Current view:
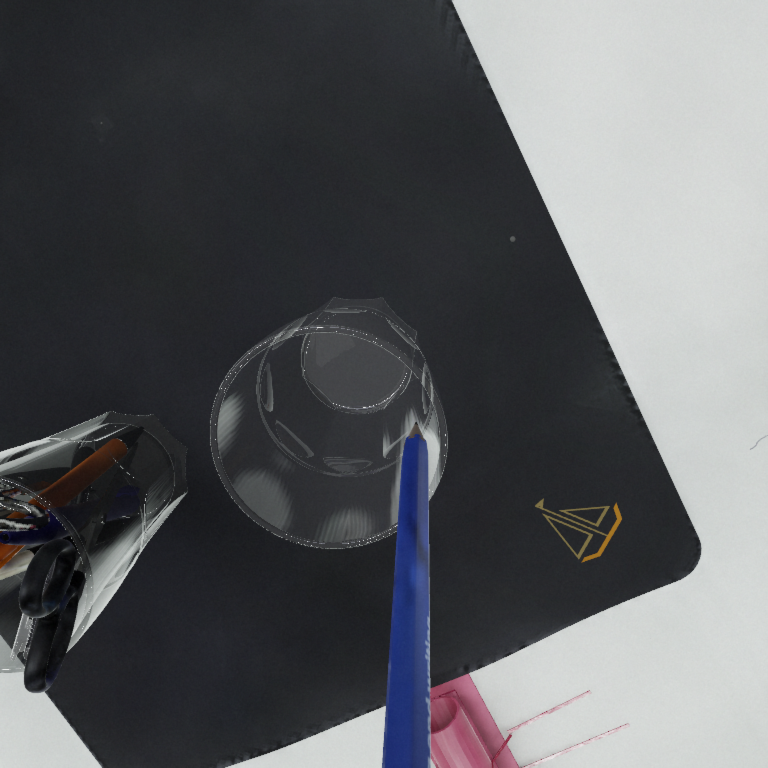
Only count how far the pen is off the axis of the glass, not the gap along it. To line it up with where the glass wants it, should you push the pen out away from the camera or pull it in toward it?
Push out
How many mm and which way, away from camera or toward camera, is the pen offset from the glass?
14 mm toward the camera.
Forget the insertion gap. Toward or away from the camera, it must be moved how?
Away from the camera
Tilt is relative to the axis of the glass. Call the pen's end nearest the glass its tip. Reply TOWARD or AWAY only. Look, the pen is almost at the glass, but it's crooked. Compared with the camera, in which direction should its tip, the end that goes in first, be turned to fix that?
AWAY
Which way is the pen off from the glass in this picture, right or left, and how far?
Right, 27 mm
